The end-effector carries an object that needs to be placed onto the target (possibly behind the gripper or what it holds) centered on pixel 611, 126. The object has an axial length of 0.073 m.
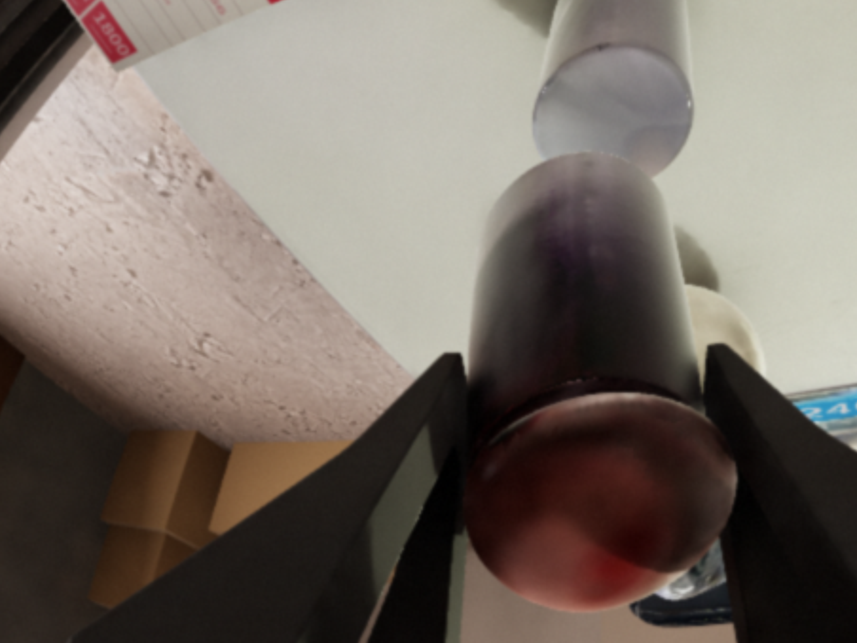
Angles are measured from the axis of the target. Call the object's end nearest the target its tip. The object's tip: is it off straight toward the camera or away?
Away, by 18°.
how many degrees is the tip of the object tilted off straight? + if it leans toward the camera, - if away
-18°
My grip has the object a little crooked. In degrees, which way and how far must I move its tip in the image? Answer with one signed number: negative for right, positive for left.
-5°
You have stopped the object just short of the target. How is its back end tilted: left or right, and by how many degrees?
Right, 5°
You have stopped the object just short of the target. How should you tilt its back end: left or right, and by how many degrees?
Left, 5°
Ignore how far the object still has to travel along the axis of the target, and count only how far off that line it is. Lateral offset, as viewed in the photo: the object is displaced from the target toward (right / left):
Left
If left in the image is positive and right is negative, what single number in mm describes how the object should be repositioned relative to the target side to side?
-6.0 mm
